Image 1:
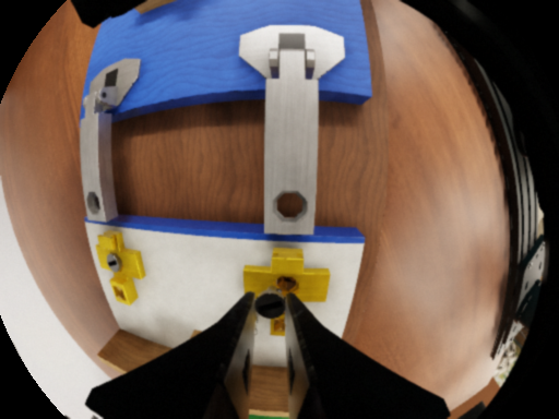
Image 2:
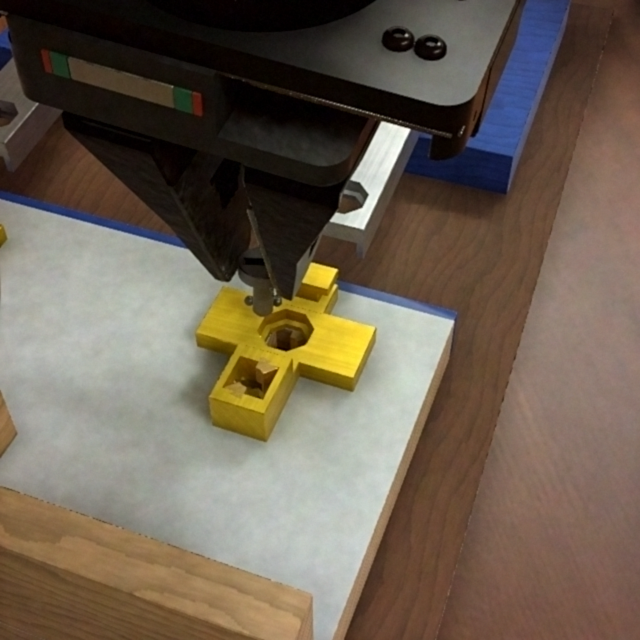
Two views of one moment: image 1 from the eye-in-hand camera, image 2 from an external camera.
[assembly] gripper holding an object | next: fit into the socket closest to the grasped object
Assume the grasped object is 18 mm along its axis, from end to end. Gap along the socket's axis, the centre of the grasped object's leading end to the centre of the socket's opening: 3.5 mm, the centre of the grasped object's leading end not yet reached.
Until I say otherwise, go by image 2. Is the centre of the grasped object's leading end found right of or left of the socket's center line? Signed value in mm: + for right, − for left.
-6.2
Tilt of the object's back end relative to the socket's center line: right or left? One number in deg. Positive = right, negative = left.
4
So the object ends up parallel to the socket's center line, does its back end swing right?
No
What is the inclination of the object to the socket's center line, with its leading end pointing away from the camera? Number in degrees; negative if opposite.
-7
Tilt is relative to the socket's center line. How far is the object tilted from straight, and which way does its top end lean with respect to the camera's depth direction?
7 degrees, top end away from the camera
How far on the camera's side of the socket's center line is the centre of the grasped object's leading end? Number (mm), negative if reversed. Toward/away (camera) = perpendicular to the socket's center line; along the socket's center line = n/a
-3.8
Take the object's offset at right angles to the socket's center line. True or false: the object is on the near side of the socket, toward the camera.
False
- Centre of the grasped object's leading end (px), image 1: (272, 289)
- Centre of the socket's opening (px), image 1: (285, 287)
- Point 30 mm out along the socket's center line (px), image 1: (284, 325)
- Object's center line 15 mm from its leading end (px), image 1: (270, 303)
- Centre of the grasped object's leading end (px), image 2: (262, 313)
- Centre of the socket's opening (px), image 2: (285, 329)
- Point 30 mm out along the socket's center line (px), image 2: (282, 254)
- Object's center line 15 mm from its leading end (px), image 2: (264, 271)
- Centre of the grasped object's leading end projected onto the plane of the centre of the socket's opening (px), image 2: (263, 321)
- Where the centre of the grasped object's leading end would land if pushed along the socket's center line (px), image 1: (273, 286)
